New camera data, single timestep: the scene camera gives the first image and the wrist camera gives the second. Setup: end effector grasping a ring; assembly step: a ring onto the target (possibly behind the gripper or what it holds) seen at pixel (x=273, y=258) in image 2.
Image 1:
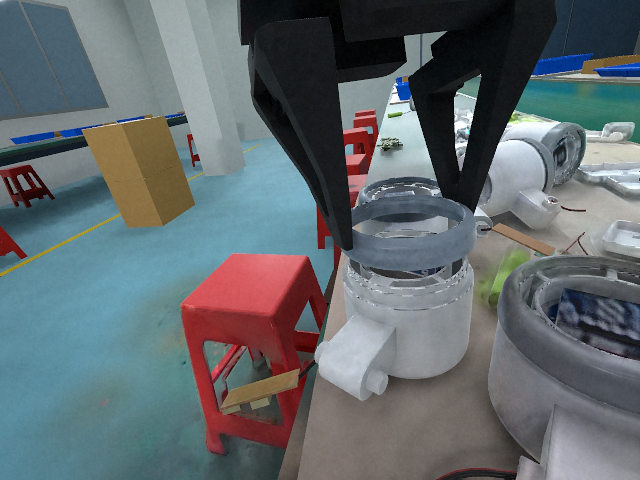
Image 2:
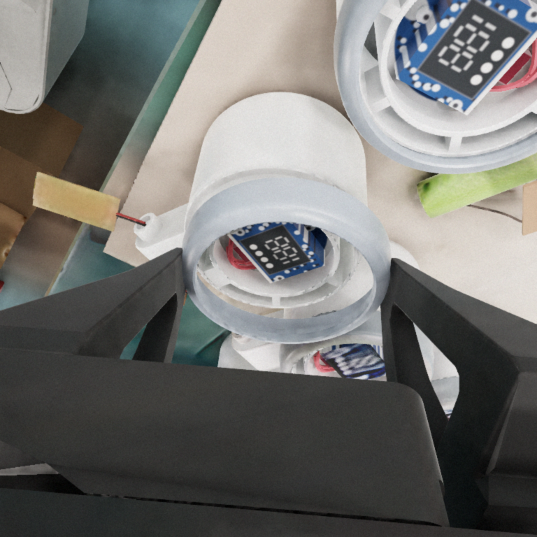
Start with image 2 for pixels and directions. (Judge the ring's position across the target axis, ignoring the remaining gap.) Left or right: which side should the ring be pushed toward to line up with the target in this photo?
left

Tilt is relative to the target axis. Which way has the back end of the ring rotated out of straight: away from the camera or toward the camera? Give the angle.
Toward the camera, 2°

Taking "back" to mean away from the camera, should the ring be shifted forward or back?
back

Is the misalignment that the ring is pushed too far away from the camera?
No
